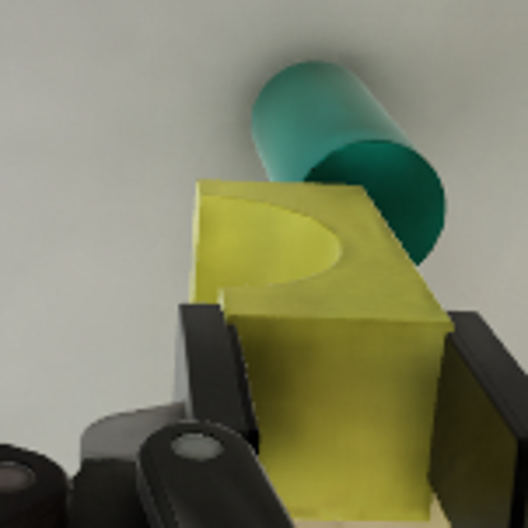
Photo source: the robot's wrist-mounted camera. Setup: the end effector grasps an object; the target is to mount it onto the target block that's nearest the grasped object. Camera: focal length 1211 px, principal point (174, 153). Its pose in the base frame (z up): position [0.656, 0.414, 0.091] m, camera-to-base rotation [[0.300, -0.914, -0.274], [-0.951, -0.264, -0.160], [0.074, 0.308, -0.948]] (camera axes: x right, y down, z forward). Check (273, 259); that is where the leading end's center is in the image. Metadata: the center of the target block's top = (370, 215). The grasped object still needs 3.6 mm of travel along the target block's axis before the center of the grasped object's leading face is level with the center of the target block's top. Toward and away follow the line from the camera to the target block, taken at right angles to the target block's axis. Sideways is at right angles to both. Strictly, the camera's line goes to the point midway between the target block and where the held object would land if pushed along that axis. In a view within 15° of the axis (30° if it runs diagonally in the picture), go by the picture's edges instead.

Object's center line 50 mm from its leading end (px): (318, 387)
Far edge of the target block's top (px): (401, 279)
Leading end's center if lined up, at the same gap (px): (374, 222)
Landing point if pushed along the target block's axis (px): (270, 252)
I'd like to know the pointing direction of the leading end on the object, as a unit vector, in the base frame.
[-0.03, -0.04, -1.00]
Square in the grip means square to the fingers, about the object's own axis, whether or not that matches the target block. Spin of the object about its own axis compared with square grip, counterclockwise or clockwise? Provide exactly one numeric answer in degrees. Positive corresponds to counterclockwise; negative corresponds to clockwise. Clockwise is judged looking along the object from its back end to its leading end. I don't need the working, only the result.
0
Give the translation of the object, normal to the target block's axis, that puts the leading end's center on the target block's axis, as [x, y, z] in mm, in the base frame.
[11.7, -15.1, 0.0]
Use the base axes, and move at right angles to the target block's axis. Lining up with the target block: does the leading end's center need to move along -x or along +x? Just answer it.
+x
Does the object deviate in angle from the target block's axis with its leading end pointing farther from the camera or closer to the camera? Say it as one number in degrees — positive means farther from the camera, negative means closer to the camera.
3
